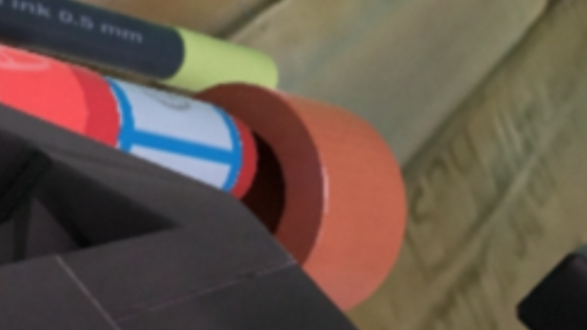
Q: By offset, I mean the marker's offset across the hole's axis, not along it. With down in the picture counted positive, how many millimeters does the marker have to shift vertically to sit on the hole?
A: 4.4 mm
